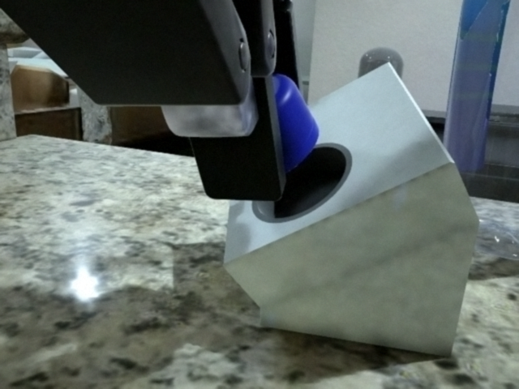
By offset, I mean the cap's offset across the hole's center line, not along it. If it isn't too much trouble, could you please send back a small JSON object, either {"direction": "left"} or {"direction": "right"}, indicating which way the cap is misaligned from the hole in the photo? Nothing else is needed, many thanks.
{"direction": "left"}
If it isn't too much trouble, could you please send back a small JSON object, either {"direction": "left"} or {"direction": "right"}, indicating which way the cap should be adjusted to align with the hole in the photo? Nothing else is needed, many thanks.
{"direction": "right"}
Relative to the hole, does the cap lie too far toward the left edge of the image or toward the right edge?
It lies too far toward the left edge.
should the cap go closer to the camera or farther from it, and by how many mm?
farther from the camera, 1.0 mm
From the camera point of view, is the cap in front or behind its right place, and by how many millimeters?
In front, 1.0 mm
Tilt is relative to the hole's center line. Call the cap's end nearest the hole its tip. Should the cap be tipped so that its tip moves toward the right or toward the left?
Its tip should move toward the right.
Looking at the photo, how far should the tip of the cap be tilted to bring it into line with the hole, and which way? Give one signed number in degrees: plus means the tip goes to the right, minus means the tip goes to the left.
3.5°
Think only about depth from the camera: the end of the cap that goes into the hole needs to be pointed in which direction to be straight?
Toward the camera
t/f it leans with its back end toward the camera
true
